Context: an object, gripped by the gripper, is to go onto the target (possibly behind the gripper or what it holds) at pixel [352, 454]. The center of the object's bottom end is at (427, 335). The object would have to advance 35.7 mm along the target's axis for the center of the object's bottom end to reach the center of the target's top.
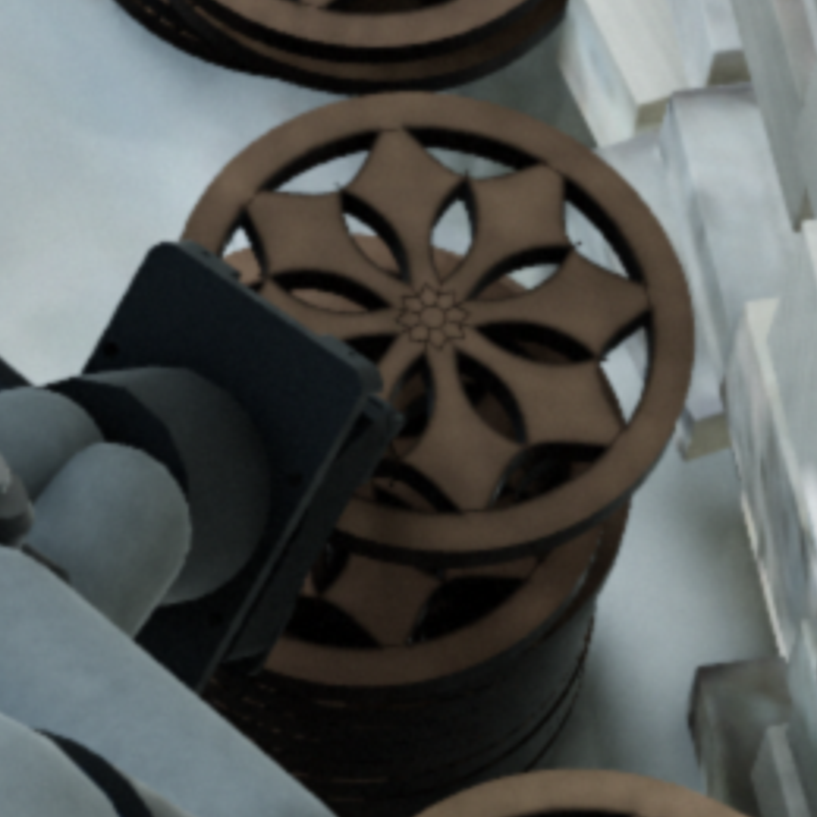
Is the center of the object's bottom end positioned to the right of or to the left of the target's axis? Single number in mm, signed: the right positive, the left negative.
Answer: +12.9

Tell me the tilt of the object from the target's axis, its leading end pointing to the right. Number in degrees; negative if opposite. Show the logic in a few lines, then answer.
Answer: Leading end at (427, 335)
10 mm back along its center line: (432, 316)
If it were straight, that would be at (431, 315)
The difference has a component of 1.1 px to the right
At about 3.92 px/mm, that's 1.1 / 3.92 = 0.3 mm
Its tail end leans asin(0.3 / 10) = 2° that way, so its leading end points to the left
Answer: -2

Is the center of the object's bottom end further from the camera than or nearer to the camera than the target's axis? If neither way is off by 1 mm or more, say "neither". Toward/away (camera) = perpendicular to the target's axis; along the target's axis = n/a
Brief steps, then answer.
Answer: Leading end at (427, 335), target at (352, 454)
Gap along the axis ≈ 35.7 mm
Pushed straight on, it lands at (412, 405)
Its miss has a component of 60.7 px further from the camera
Scale that way ≈ 3.3 px/mm
Offset = 60.7 / 3.3 = 18.4 mm
Answer: further

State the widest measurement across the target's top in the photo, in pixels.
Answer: 522

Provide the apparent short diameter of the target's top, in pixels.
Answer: 449

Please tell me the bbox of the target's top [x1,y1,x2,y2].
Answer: [92, 232, 610, 686]

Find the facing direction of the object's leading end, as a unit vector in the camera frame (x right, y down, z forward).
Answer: [-0.09, 0.50, 0.86]

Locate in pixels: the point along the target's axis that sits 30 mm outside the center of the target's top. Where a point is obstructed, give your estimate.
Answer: (363, 396)

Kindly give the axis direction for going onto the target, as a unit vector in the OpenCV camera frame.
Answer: [-0.07, 0.51, 0.86]
